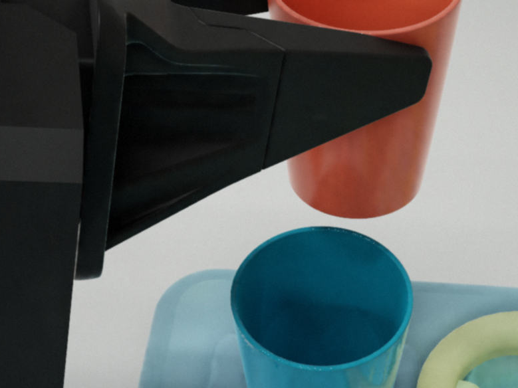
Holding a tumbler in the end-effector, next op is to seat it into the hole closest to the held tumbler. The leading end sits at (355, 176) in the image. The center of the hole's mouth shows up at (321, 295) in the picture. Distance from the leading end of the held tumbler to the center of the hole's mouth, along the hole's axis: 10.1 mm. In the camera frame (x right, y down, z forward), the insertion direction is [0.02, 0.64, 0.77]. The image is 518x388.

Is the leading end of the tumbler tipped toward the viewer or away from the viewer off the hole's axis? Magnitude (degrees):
8° toward

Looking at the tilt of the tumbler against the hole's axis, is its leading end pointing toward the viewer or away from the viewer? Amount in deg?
8° toward

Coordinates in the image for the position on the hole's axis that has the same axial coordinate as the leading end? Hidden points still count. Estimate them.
(322, 266)

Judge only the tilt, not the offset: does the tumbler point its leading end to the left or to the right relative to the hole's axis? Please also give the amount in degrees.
1° left

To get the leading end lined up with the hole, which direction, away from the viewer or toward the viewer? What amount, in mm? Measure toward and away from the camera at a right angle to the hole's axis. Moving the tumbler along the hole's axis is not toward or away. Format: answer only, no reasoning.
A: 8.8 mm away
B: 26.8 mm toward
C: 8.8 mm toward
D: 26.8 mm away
B

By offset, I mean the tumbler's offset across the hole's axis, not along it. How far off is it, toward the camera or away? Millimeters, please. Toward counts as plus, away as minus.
-26.8 mm

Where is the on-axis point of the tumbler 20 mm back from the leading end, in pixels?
(358, 106)

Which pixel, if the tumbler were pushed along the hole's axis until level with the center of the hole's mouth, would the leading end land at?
(354, 205)

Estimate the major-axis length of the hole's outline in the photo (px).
172

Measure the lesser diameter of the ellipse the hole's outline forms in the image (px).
134

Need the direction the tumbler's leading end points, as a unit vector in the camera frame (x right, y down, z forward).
[0.00, 0.74, 0.68]
